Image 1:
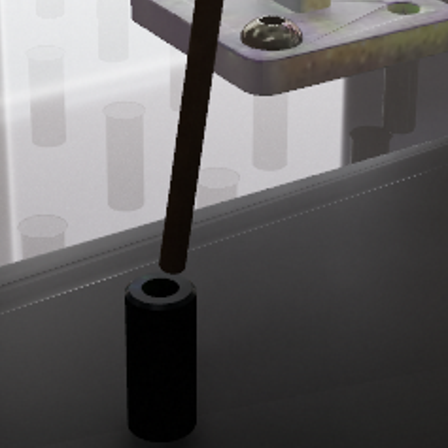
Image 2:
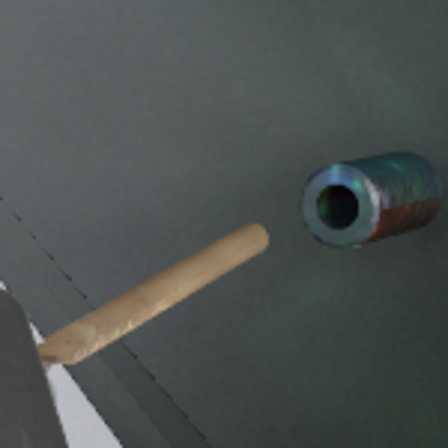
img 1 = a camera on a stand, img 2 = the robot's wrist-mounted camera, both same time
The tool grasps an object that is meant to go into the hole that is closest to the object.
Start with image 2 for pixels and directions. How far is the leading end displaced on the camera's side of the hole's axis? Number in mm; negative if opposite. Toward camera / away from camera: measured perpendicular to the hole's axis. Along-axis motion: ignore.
-5.0
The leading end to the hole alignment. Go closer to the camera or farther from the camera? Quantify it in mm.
5.0 mm closer
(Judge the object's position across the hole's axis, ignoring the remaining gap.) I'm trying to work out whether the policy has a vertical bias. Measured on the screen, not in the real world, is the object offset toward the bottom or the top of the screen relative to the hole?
Bottom
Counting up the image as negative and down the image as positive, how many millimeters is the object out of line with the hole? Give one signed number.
+0.7 mm
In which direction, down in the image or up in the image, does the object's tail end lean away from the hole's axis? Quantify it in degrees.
7 deg down
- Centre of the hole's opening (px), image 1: (160, 287)
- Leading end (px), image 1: (171, 268)
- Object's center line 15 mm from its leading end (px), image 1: (193, 112)
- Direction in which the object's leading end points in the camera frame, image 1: [-0.15, 0.90, 0.40]
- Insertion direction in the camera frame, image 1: [-0.02, 0.92, 0.40]
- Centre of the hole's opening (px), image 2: (337, 206)
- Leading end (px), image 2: (255, 236)
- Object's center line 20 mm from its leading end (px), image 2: (139, 305)
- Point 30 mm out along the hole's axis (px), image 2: (163, 248)
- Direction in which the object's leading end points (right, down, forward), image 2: [0.47, -0.09, 0.88]
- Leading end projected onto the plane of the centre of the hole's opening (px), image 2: (281, 230)
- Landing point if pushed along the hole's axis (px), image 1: (172, 316)
